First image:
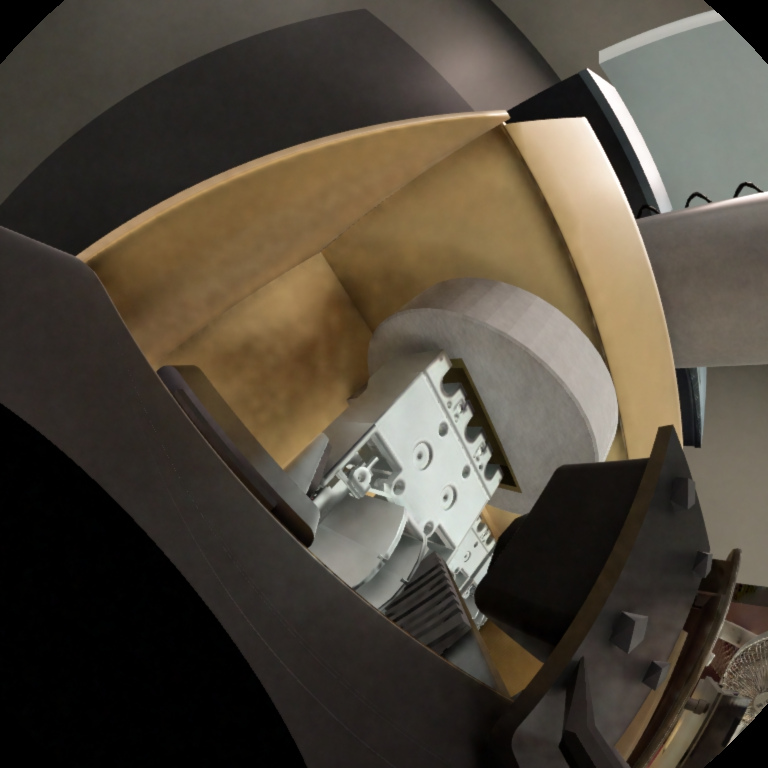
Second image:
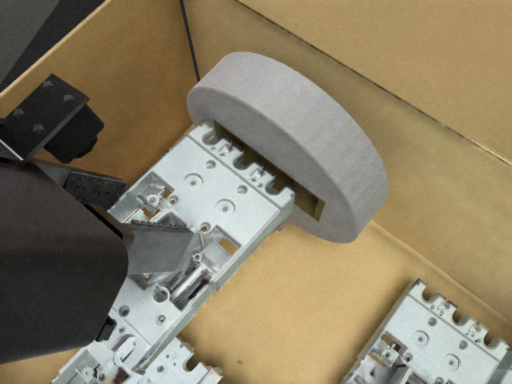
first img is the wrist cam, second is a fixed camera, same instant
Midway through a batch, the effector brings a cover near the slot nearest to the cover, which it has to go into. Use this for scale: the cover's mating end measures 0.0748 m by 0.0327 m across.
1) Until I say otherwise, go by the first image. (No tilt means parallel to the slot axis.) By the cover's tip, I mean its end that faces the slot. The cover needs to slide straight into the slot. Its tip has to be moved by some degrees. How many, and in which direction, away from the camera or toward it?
5 degrees, toward the camera.

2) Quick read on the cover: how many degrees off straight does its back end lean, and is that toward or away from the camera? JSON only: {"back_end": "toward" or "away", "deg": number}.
{"back_end": "toward", "deg": 5}
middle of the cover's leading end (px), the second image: (248, 166)
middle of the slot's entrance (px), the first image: (467, 431)
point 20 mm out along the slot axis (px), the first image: (444, 459)

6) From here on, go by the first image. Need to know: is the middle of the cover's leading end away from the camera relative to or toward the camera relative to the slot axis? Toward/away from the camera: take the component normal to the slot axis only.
toward

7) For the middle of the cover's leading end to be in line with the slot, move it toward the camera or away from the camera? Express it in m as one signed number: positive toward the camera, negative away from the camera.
-0.0062
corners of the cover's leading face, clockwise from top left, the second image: (203, 118), (297, 191), (291, 212), (206, 145)
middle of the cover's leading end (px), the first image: (450, 419)
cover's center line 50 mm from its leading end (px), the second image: (193, 221)
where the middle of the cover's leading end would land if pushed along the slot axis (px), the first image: (455, 413)
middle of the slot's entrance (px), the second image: (267, 171)

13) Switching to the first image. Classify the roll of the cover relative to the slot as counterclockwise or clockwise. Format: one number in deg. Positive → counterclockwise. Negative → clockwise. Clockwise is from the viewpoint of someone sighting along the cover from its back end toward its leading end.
0

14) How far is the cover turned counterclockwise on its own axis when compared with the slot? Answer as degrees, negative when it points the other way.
0
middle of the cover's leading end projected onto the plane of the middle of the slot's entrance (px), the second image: (252, 161)

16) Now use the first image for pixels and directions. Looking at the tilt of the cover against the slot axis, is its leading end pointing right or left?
left

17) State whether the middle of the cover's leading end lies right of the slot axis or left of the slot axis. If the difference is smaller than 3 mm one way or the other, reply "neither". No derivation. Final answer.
left

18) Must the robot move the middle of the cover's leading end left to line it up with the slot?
no
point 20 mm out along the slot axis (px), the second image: (246, 194)
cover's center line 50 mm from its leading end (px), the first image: (389, 497)

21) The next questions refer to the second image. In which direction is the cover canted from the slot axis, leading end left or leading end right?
right

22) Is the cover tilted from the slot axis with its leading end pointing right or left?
right
